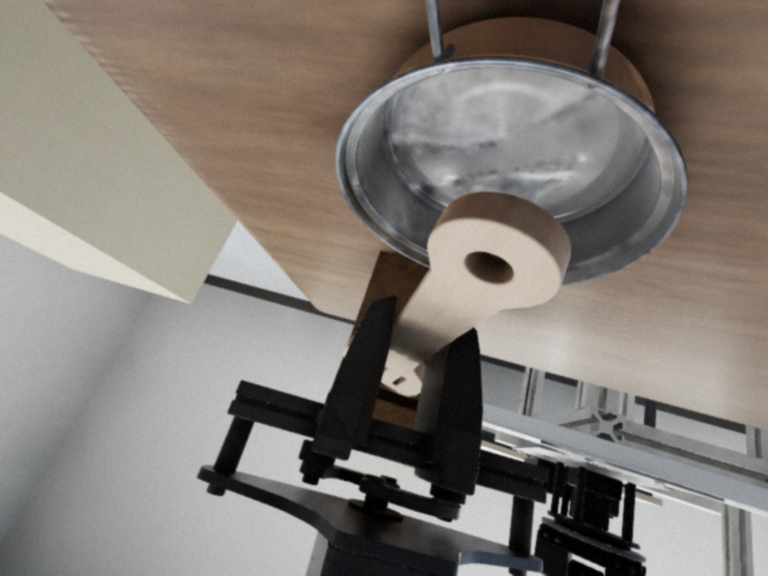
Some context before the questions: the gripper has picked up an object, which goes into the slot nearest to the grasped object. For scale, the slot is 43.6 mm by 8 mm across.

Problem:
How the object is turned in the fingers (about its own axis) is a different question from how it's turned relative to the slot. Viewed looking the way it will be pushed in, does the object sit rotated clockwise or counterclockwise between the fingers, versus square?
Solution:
clockwise
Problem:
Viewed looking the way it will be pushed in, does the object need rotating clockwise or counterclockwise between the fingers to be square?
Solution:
counterclockwise
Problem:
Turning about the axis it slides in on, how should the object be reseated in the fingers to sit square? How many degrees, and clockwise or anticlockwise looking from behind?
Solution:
13.3 degrees anticlockwise
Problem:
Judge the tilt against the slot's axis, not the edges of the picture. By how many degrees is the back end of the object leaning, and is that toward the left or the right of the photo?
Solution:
4.0°, toward the right.
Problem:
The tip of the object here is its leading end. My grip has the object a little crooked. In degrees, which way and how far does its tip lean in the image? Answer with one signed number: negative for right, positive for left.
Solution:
4.0°
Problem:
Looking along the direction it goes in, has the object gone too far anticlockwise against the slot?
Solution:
No
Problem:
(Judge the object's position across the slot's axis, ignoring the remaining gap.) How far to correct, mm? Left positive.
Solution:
-6.9 mm
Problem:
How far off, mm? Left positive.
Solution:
6.9 mm
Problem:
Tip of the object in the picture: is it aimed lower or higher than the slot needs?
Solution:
lower
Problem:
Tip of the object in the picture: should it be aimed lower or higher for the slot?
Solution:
higher
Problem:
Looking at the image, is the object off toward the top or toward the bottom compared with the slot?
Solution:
It's off toward the top of the image.
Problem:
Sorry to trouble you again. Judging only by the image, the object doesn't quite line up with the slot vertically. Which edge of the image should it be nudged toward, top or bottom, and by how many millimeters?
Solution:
Bottom, 10.9 mm
